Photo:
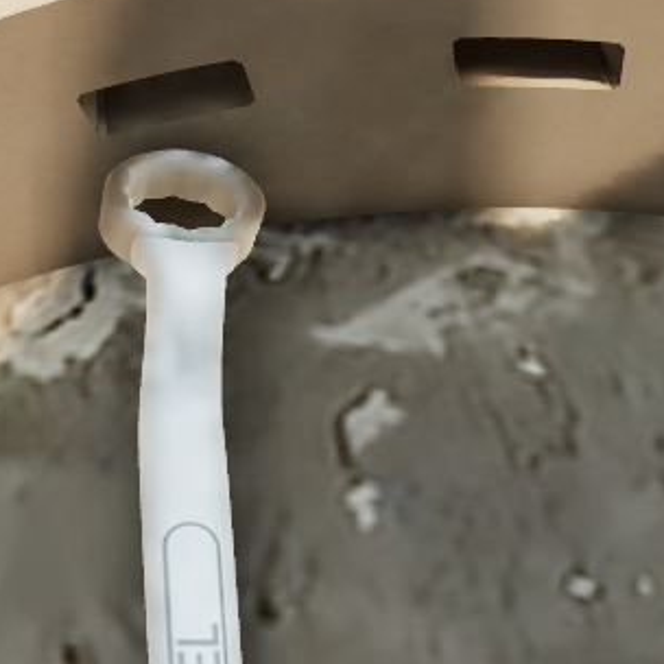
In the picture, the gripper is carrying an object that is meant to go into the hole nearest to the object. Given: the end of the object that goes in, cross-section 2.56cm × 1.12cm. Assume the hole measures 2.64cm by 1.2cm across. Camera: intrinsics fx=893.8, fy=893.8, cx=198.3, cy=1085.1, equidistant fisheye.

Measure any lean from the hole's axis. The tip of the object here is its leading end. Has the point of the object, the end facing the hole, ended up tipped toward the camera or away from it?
Away from it

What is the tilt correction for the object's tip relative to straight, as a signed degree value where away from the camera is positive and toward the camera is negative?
-4°

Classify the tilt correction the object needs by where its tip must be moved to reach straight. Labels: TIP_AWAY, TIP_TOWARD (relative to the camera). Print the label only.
TIP_TOWARD

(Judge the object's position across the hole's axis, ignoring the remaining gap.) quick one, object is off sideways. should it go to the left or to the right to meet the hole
to the left

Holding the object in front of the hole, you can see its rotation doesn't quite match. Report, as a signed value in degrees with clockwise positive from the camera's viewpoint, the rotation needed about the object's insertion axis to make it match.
-25 degrees

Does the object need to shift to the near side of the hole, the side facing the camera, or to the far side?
near
